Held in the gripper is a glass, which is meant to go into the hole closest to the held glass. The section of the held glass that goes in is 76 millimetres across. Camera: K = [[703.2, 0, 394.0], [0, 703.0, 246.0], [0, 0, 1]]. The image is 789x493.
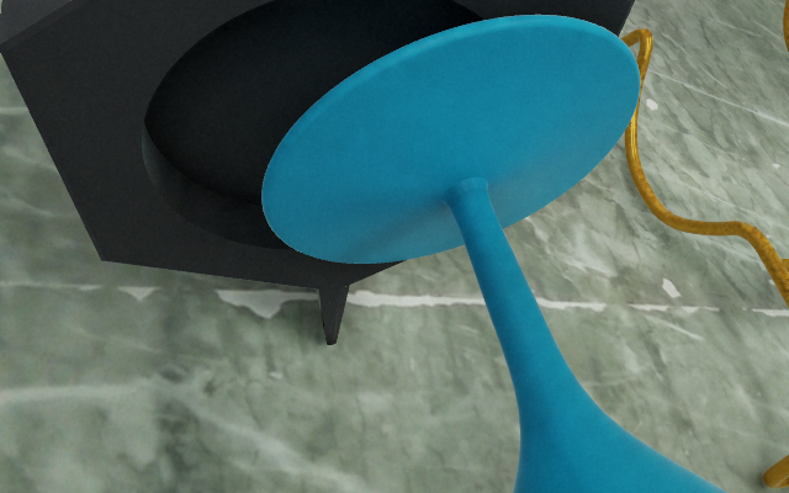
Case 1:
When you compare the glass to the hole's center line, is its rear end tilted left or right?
right
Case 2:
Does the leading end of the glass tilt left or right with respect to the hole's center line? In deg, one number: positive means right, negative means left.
-3
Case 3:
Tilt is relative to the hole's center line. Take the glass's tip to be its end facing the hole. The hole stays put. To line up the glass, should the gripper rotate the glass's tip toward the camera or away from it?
Rotate the tip 7° away from the camera.
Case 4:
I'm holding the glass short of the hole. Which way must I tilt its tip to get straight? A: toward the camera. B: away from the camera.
B
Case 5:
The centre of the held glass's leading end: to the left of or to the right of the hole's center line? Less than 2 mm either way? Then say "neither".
right
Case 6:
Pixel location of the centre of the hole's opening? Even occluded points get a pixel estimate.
[341, 145]
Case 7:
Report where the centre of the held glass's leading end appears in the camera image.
[451, 158]
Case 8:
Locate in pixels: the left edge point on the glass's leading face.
[270, 223]
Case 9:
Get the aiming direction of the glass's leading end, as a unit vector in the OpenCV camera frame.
[-0.30, -0.86, 0.41]
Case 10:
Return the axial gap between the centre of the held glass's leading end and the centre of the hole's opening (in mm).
11.3
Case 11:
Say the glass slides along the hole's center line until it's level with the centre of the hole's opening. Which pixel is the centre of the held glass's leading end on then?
[436, 117]
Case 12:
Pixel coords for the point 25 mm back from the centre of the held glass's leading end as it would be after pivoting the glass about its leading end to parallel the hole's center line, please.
[488, 265]
